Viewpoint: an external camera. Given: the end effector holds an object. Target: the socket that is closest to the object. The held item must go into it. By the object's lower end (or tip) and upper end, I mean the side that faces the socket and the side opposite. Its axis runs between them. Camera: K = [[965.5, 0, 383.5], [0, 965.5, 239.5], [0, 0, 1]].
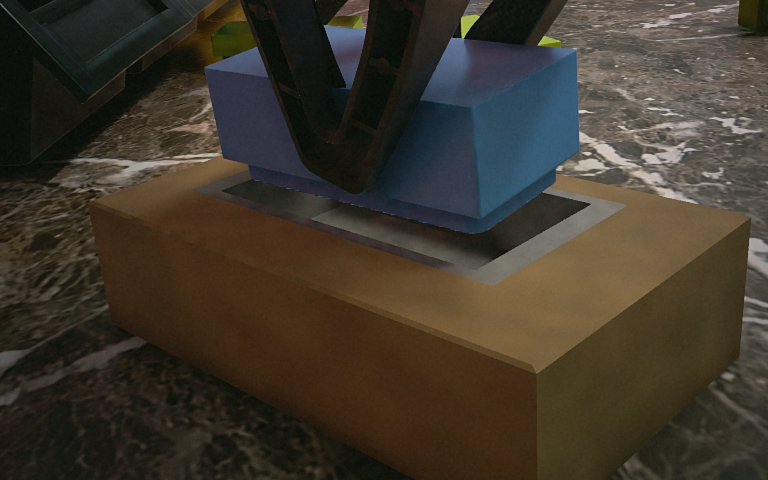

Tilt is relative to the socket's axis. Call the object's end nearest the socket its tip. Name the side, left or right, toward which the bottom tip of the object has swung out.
right
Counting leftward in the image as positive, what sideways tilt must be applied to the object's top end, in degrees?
-3°
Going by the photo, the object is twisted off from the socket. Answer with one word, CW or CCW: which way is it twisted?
CCW
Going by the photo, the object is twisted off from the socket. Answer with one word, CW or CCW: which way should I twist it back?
CW
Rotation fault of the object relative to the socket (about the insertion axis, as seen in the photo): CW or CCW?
CCW
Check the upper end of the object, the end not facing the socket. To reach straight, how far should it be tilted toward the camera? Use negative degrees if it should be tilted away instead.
-3°
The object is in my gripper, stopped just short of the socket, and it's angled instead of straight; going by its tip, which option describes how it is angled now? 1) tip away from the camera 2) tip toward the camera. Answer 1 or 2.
1
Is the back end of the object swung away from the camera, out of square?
No
